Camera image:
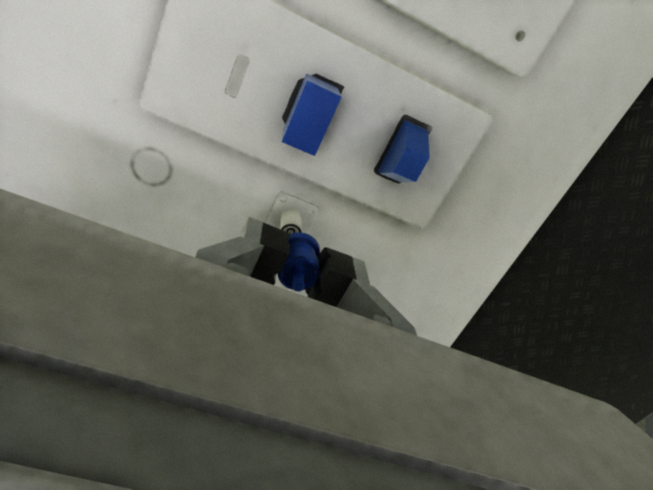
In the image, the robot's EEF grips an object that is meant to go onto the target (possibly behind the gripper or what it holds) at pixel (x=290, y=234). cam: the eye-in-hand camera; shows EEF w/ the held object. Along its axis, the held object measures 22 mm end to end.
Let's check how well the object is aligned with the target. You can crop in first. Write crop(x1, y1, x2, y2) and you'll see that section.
crop(250, 200, 350, 300)
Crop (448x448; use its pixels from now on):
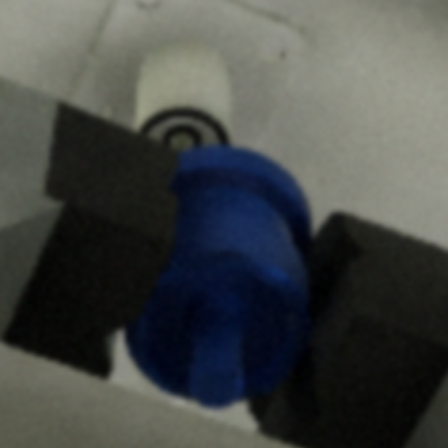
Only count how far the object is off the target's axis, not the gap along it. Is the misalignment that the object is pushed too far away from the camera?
No
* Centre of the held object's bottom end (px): (218, 223)
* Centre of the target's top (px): (182, 153)
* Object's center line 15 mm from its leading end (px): (217, 332)
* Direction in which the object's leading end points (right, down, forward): [-0.04, -0.51, 0.86]
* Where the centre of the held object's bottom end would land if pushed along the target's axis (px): (218, 130)
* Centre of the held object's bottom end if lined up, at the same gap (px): (179, 248)
